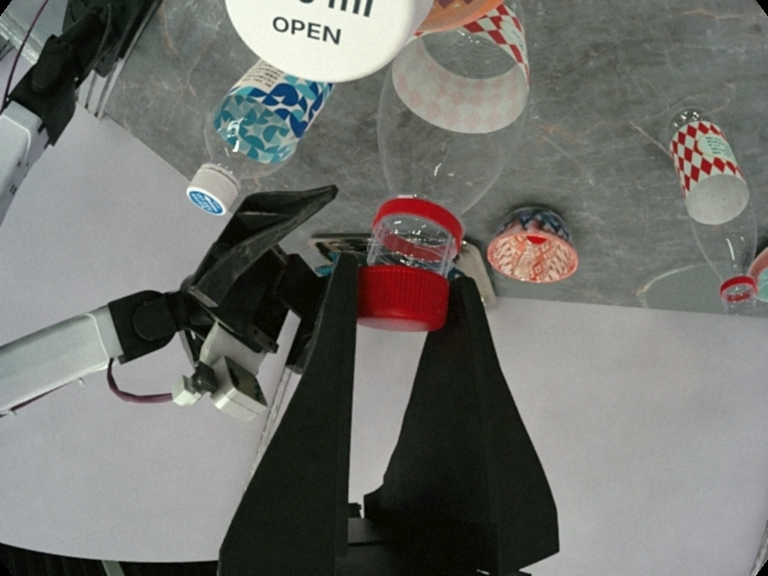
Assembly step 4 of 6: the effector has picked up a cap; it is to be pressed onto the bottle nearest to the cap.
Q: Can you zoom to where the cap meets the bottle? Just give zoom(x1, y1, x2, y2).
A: zoom(340, 190, 490, 340)
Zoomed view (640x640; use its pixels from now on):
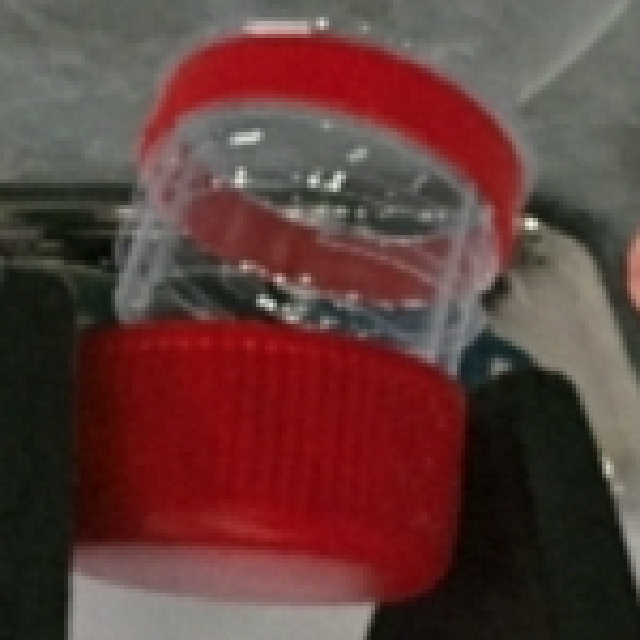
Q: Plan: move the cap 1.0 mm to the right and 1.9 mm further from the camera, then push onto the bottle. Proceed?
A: No. Swing the cap's tail end 12° to the left and 4° nearer to the camera, pivoting on its leading end. Then make that move, and push it straight on.
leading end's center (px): [252, 391]
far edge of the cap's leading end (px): [235, 442]
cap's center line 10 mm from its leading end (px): [241, 537]
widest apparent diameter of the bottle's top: 343 px
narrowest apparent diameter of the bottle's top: 136 px
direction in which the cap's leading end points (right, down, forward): [0.09, -0.96, 0.26]
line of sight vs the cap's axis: 74°
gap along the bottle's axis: 4.1 mm
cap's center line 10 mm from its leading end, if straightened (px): [210, 528]
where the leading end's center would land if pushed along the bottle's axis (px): [268, 338]
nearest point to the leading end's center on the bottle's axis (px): [264, 405]
